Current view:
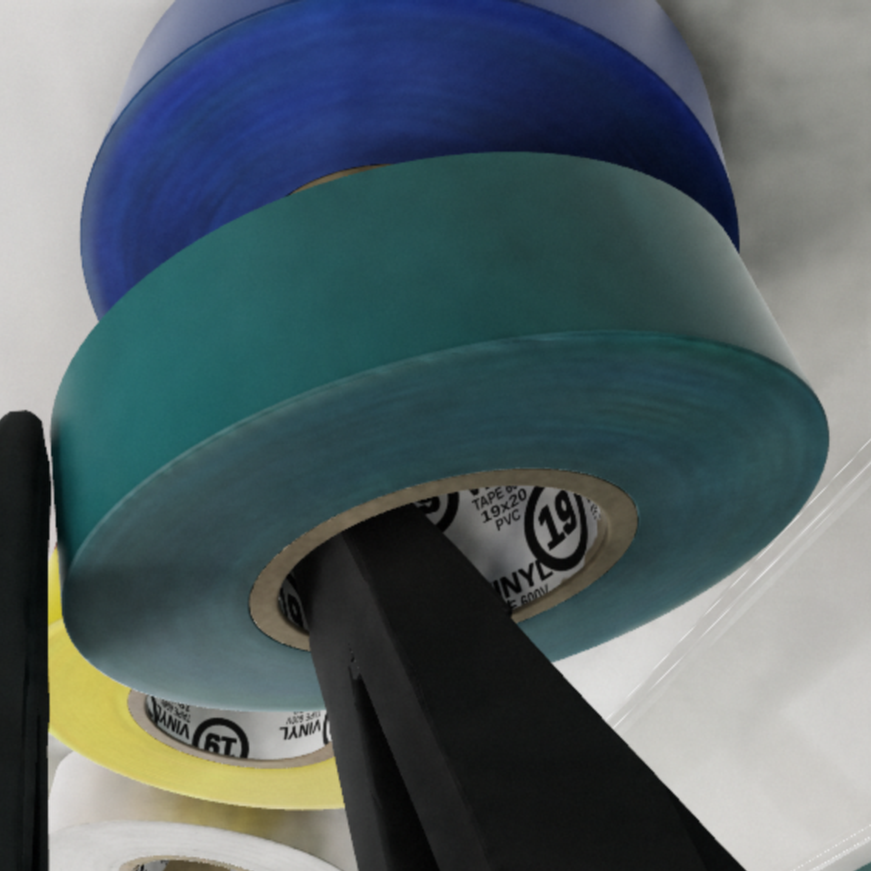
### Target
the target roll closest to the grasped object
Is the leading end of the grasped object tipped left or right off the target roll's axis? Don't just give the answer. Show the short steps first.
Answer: Leading end at (398, 417)
10 mm back along its center line: (421, 498)
If it were straight, that would be at (393, 492)
The difference has a component of 28.3 px right
At about 10.0 px/mm, that's 28.3 / 10.0 = 2.8 mm
Its tail end leans asin(2.8 / 10) = 16° that way, so its leading end points left
=> left
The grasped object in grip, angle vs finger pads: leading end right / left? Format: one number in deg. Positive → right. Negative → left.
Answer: 1
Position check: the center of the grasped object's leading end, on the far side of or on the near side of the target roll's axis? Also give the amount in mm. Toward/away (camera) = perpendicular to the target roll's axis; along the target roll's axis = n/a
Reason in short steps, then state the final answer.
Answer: Leading end at (398, 417), target roll at (395, 301)
Gap along the axis ≈ 18.9 mm
Pushed straight on, it lands at (406, 297)
Its miss has a component of 4.2 px to the near side
Scale that way ≈ 6.35 px/mm
Offset = 4.2 / 6.35 = 0.7 mm
=> near side, 0.7 mm
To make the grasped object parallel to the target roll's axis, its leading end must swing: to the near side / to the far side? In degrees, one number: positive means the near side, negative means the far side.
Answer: -8
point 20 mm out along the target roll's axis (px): (385, 429)
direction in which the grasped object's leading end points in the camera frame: [-0.17, -0.83, 0.53]
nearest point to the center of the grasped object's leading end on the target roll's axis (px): (386, 421)
